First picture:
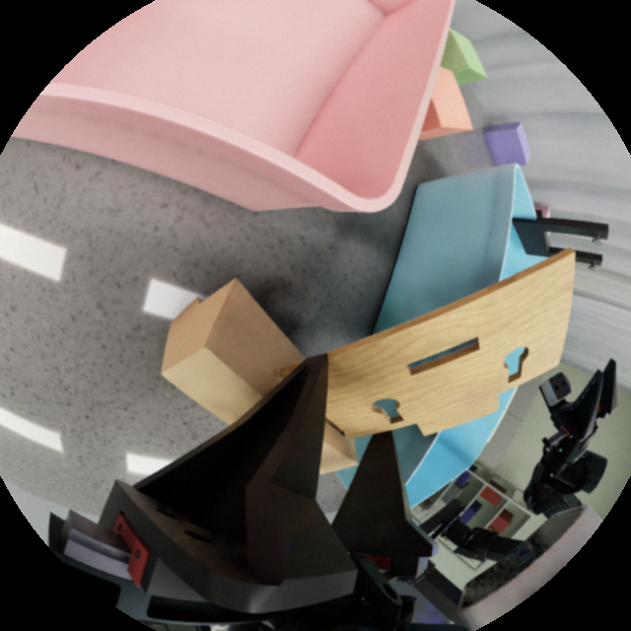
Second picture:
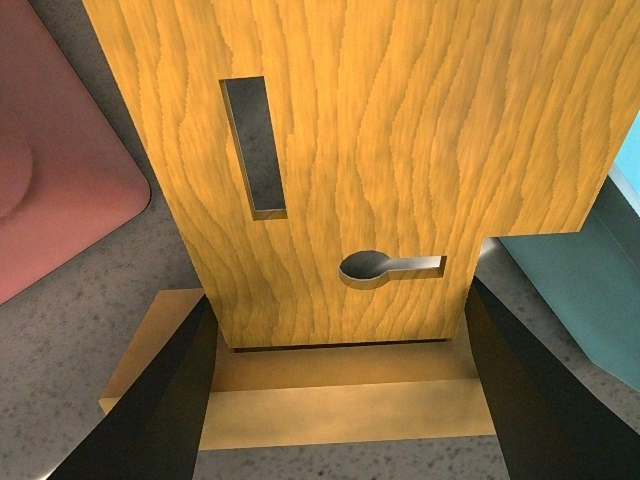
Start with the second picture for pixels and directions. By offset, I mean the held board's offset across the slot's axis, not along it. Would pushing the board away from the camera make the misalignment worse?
No
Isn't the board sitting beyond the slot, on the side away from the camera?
No
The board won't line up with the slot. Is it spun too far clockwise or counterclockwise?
It's spun 2° too far clockwise.
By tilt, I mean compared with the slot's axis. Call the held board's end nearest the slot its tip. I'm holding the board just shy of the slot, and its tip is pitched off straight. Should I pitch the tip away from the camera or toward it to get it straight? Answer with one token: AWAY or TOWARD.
TOWARD
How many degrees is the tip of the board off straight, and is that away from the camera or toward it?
10°, away from the camera
